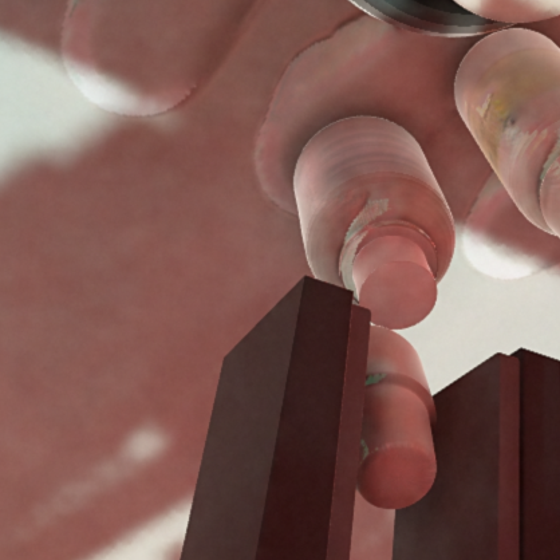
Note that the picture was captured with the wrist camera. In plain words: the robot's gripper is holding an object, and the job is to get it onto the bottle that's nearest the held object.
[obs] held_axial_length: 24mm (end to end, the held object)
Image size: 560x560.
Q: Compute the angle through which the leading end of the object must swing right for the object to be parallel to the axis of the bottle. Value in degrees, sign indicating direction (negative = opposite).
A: 6.5

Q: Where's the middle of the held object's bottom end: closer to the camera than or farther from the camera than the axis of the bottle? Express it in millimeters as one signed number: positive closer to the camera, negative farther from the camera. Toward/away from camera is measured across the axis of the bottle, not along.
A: 9.3

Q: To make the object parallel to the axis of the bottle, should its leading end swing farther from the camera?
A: No

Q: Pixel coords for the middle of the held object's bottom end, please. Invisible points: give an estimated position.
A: [356, 383]

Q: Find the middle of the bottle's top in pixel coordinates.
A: [398, 296]

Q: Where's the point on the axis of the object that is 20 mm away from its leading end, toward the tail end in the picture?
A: [389, 460]

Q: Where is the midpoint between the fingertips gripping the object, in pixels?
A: [388, 364]

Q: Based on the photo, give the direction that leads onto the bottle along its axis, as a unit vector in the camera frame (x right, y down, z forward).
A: [-0.14, -0.45, 0.88]

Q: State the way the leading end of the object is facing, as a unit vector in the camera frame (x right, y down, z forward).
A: [-0.24, -0.37, 0.90]

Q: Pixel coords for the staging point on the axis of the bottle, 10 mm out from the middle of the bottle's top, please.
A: [407, 325]

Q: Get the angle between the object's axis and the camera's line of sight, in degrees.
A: 32.3 degrees

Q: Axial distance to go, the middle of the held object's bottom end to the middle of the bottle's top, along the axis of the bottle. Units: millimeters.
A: 35.5 mm

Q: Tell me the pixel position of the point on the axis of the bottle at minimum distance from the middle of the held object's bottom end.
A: [435, 415]

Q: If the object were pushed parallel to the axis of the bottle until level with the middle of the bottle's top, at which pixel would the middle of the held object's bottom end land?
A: [332, 267]

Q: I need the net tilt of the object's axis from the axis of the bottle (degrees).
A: 7.4 degrees

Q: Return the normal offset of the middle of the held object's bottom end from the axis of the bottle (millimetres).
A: 13.7 mm
